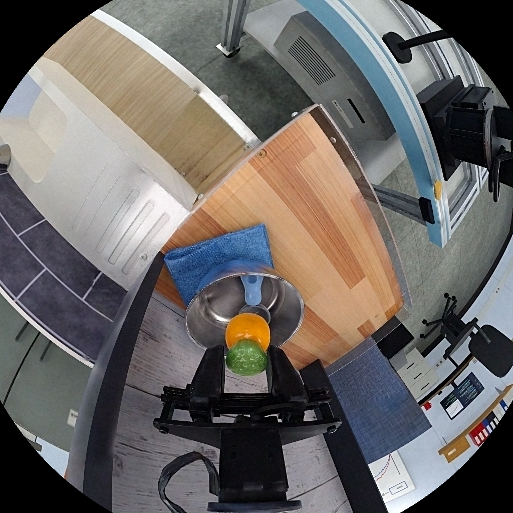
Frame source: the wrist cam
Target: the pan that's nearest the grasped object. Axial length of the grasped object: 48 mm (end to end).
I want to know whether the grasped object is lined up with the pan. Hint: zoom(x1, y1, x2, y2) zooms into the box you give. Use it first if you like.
zoom(130, 240, 370, 480)
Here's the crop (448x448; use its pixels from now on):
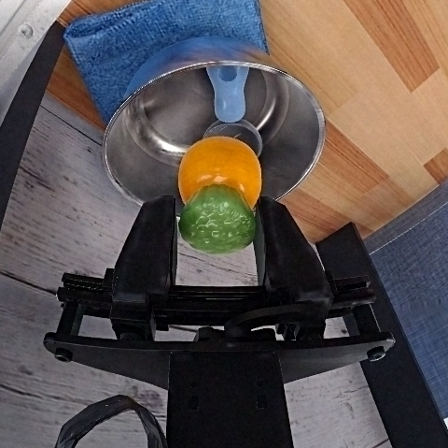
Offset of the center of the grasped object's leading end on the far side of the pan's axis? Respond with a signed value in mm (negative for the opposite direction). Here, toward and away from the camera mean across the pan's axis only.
-1
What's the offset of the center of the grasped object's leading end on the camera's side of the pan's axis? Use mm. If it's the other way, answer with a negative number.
1
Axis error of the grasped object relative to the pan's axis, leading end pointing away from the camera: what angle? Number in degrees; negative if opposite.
11
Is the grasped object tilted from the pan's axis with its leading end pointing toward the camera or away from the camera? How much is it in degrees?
11° away
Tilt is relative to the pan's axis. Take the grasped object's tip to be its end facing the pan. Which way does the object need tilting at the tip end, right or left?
Left
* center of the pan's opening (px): [218, 157]
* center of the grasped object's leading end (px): [220, 164]
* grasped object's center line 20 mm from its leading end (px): [219, 191]
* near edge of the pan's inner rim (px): [200, 68]
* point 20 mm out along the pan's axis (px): [225, 187]
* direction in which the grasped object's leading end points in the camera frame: [-0.02, -0.30, 0.95]
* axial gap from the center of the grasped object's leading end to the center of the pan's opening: 6 mm
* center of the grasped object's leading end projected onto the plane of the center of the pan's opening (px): [218, 155]
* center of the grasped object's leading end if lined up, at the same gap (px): [220, 165]
